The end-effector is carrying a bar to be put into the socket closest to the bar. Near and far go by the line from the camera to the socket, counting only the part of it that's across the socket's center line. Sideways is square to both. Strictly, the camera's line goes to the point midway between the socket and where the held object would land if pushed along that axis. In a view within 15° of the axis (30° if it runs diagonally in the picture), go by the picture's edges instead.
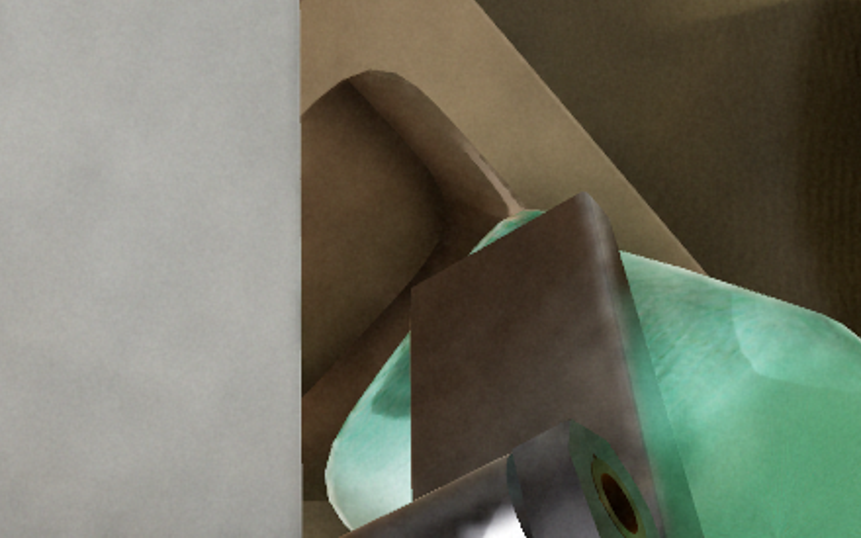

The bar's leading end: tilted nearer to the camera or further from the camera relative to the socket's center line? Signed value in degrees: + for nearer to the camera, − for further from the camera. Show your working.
If it were straight, the bar would be seen about 41° from end-on
It's seen about 42° from end-on
Its rear end leans 42 - 41 = 1° further from the camera, so its leading end points nearer to the camera
So: 1
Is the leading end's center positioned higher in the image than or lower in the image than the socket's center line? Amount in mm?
2.8 mm lower
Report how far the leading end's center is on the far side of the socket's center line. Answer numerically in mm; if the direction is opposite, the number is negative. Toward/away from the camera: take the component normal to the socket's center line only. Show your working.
Leading end at (511, 421), socket at (348, 293)
Gap along the axis ≈ 3.7 mm
Pushed straight in, it lands at (494, 411)
Its miss has a component of 185.3 px further from the camera
Scale that way ≈ 6.77 px/mm
Offset = 185.3 / 6.77 = 27.4 mm
So: 27.4
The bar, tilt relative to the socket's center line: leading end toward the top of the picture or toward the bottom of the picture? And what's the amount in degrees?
5 degrees down
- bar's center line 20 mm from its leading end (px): (627, 474)
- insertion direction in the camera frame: [-0.34, -0.13, 0.93]
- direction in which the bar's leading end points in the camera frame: [-0.40, -0.06, 0.92]
